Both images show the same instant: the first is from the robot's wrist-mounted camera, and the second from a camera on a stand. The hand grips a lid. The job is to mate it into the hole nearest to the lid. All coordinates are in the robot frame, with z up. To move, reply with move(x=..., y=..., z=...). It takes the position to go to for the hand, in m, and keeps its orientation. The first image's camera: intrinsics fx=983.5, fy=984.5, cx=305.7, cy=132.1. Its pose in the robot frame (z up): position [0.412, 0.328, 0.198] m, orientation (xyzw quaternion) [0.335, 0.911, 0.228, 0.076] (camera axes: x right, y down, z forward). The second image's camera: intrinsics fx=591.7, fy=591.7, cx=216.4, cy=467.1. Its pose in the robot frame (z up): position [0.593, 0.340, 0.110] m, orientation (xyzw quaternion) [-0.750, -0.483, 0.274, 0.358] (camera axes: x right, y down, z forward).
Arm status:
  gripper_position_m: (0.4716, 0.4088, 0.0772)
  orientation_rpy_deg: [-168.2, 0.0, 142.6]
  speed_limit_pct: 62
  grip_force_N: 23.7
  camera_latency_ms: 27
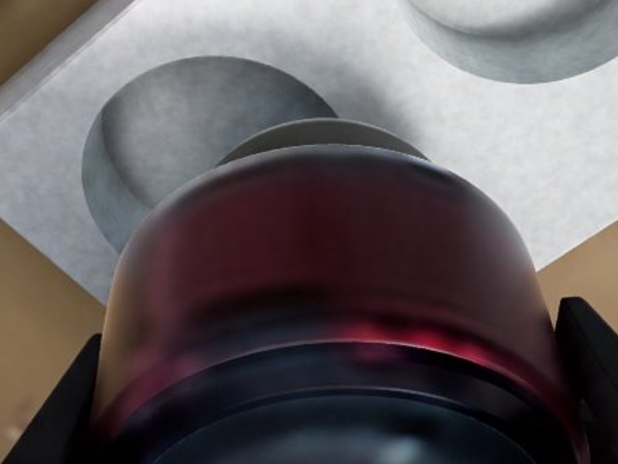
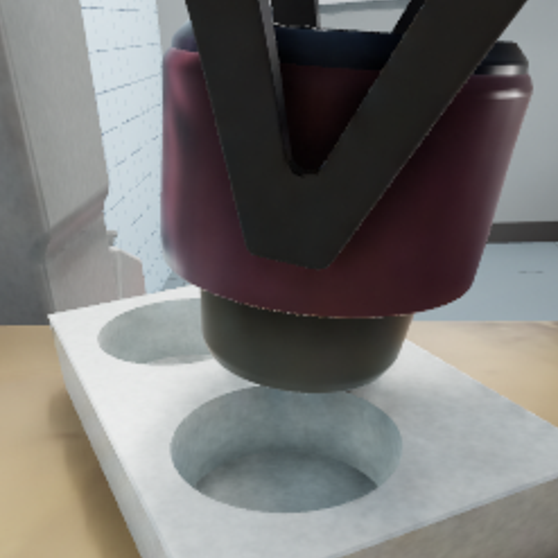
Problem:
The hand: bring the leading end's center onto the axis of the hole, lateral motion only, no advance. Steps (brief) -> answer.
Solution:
Now at (0.4716, 0.4088, 0.0772)
Move by (0.0157, -0.0120, 0.0000)
x: 0.4716 + 0.0157 = 0.4873
y: 0.4088 - 0.0120 = 0.3968
z: 0.0772 + 0.0000 = 0.0772
Final answer: move(x=0.4873, y=0.3968, z=0.0772)

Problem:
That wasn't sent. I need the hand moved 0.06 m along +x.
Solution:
move(x=0.5316, y=0.4088, z=0.0772)
